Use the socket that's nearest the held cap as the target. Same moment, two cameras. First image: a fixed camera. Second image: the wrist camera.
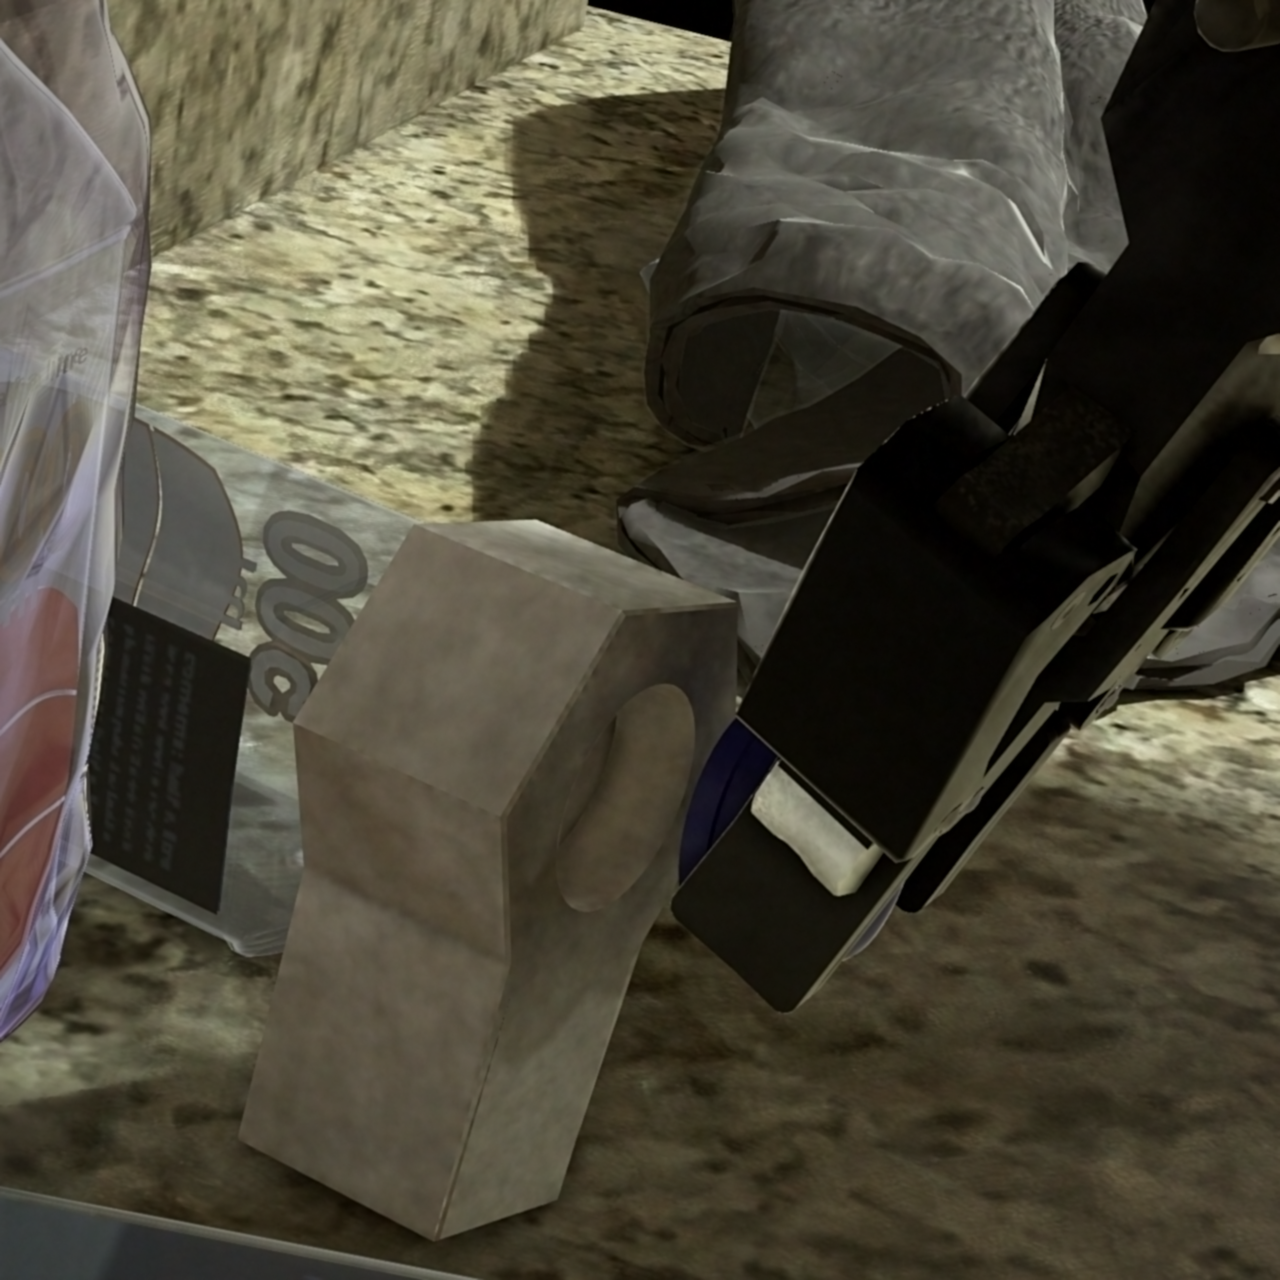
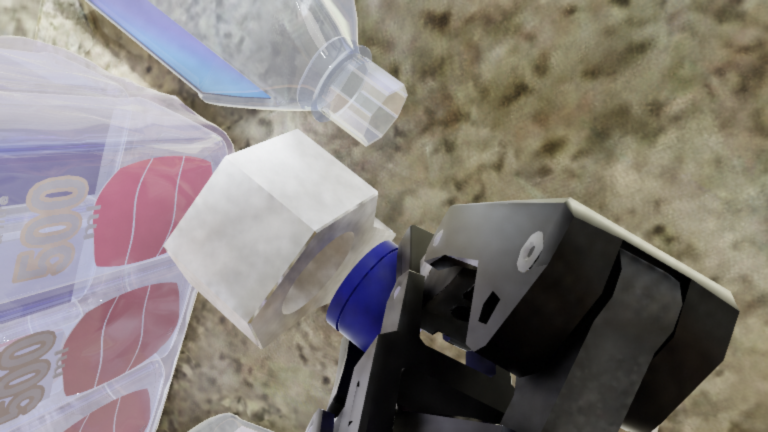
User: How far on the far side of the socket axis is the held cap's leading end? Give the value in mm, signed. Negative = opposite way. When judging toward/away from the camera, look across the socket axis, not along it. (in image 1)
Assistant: 6

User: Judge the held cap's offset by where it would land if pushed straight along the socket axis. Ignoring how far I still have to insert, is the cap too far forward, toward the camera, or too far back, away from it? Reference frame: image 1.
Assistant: It's too far back.

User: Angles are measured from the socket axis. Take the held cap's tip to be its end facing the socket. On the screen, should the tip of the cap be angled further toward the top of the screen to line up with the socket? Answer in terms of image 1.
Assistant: Yes

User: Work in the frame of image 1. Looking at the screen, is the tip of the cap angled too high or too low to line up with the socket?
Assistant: Too low

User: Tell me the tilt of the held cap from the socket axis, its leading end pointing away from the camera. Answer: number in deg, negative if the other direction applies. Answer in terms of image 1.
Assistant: -1

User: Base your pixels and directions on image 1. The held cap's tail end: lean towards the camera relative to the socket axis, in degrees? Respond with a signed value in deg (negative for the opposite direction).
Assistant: -1
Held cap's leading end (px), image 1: (735, 812)
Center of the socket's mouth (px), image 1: (626, 798)
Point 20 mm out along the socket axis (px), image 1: (749, 852)
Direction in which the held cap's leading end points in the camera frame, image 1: [-0.87, -0.27, 0.42]
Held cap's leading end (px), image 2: (361, 282)
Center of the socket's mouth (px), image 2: (319, 273)
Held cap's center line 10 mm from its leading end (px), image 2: (386, 301)
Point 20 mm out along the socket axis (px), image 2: (366, 313)
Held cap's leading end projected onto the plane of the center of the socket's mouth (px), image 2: (329, 256)
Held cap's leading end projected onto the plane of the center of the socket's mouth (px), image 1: (657, 777)
